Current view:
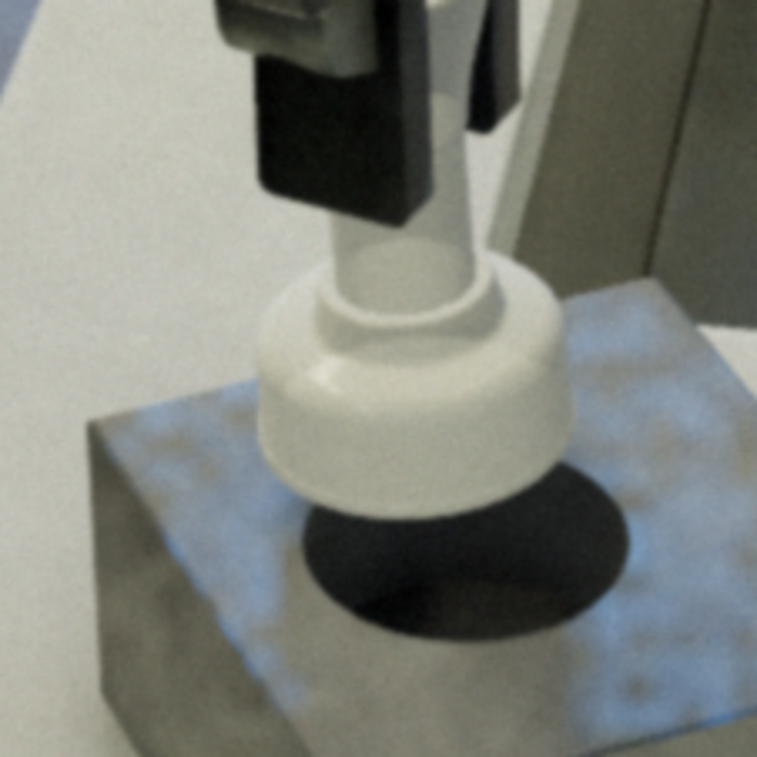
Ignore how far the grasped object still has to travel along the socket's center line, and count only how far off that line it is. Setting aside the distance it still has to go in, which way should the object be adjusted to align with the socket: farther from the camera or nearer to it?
Nearer

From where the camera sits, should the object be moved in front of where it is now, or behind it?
in front

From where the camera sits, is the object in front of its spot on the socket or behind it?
behind

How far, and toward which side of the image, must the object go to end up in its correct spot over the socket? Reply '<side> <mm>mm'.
right 6mm

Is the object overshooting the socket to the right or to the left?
left

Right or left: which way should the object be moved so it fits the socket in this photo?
right

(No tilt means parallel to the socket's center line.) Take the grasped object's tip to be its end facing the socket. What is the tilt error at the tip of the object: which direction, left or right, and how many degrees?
Right, 4°

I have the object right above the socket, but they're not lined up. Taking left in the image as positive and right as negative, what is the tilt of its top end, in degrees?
4°

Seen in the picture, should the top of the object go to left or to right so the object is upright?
right
